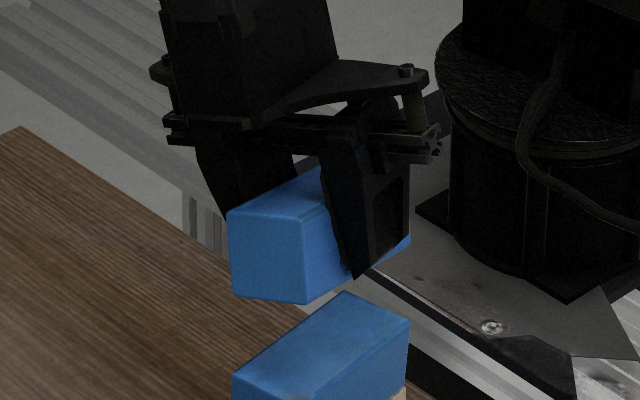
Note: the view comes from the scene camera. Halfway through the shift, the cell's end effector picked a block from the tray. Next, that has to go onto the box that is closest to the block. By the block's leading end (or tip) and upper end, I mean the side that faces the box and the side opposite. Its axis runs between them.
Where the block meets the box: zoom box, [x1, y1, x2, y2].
[140, 60, 480, 400]
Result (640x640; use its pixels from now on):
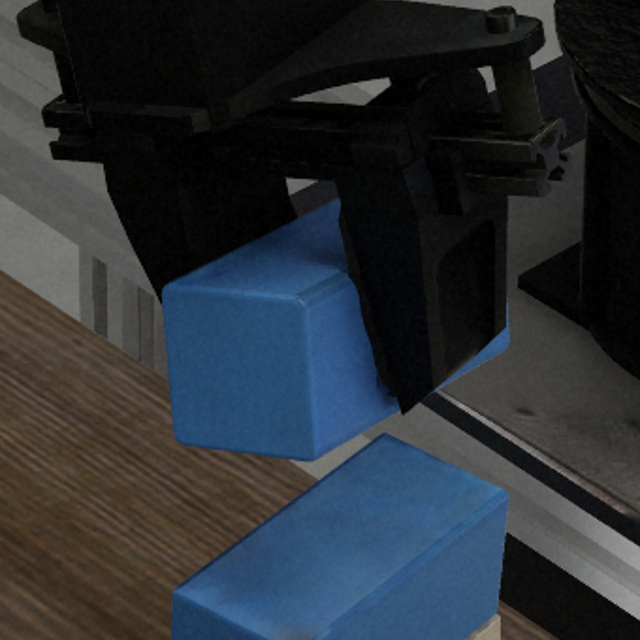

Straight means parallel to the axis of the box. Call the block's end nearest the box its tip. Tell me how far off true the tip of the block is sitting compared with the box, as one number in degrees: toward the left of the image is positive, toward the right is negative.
-7°

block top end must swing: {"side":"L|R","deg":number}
{"side":"R","deg":7}

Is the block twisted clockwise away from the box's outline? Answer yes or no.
No

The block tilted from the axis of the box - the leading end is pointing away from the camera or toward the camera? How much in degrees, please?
Toward, 19°

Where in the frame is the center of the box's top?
(343, 537)

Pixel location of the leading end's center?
(346, 398)

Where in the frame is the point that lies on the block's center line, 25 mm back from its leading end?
(330, 259)

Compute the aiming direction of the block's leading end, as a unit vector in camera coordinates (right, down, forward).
[0.11, 0.95, 0.29]

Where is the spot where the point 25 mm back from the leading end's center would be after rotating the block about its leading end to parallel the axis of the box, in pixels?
(349, 280)

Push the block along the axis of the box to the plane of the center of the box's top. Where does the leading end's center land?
(342, 538)

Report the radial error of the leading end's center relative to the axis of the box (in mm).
0.3 mm
